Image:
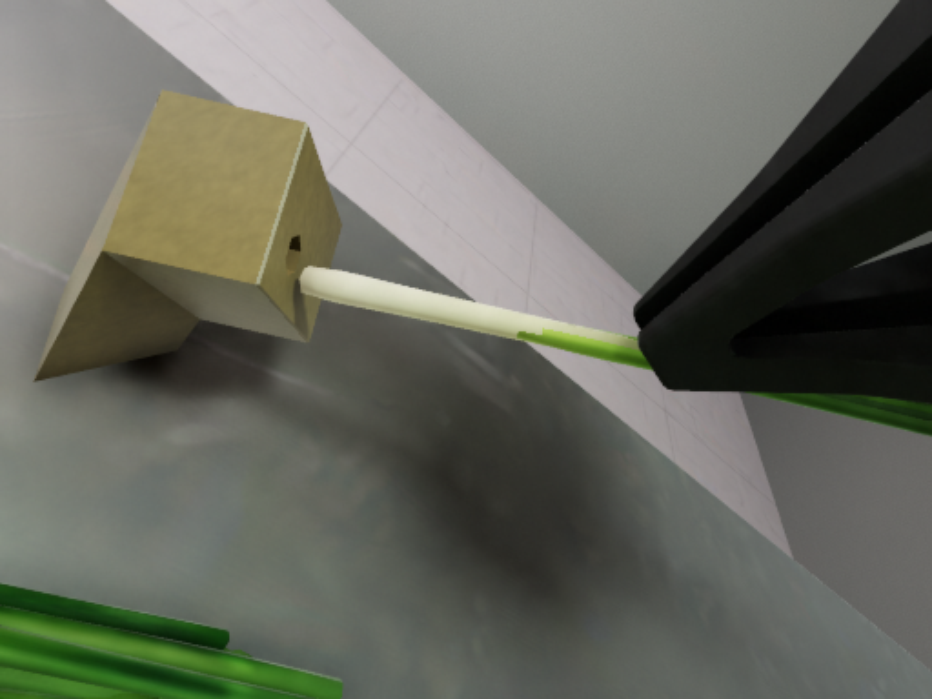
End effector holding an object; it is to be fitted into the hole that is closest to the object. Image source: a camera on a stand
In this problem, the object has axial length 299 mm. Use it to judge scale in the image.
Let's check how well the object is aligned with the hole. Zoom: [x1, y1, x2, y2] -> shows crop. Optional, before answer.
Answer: [220, 140, 450, 370]
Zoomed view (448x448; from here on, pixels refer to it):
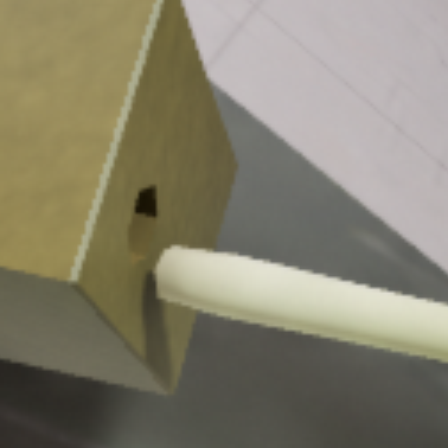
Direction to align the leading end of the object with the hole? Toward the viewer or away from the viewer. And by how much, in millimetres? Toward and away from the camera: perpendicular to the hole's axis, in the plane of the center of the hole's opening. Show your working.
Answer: Leading end at (154, 269), hole at (143, 224)
Gap along the axis ≈ 1.0 mm
Pushed straight in, it lands at (145, 267)
Its miss has a component of 10.5 px away from the viewer
Scale that way ≈ 2.87 px/mm
Offset = 10.5 / 2.87 = 3.7 mm
Answer: 3.7 mm toward
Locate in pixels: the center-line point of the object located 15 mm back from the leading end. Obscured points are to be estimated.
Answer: (294, 299)
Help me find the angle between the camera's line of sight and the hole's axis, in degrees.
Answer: 73
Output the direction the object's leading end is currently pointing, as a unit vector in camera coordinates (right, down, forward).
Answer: [-0.98, -0.21, 0.00]
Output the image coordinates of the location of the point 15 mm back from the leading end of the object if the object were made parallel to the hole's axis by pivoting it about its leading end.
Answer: (294, 300)
